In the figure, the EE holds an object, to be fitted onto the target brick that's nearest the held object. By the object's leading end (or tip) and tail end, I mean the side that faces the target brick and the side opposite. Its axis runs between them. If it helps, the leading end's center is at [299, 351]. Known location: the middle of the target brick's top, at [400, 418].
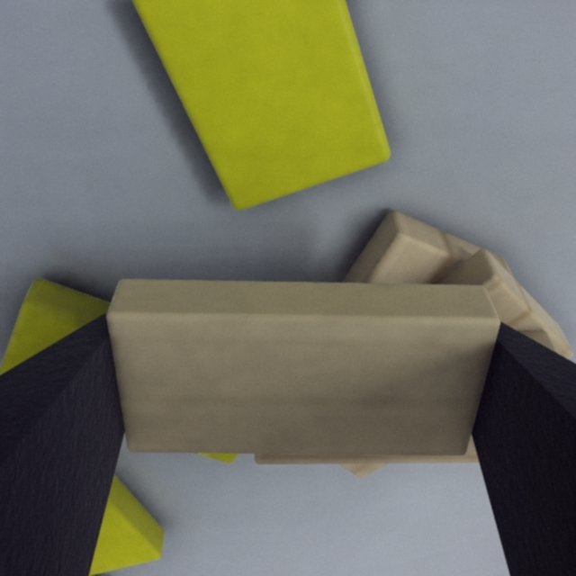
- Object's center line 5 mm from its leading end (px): [300, 380]
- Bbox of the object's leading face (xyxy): [118, 276, 485, 416]
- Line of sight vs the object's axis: 40°
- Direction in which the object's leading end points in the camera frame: [-0.01, -0.56, 0.83]
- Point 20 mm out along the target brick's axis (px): [429, 556]
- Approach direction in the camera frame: [-0.02, -0.61, 0.79]
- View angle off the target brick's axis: 50°
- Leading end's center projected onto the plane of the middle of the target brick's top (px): [298, 333]

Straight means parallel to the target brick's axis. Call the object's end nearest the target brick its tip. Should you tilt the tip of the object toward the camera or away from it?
toward

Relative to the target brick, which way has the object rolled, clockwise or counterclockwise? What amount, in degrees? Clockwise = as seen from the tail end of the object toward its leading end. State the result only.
0°

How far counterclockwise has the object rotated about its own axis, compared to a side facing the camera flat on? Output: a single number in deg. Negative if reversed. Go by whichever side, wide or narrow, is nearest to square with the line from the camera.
-4

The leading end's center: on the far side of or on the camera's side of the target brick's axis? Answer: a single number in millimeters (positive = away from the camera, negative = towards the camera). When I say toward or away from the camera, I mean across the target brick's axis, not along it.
-18

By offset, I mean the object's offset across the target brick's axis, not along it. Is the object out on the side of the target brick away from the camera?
No

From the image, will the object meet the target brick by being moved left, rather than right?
No

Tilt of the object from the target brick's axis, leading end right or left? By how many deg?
0°

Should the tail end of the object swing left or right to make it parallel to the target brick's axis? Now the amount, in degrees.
0°
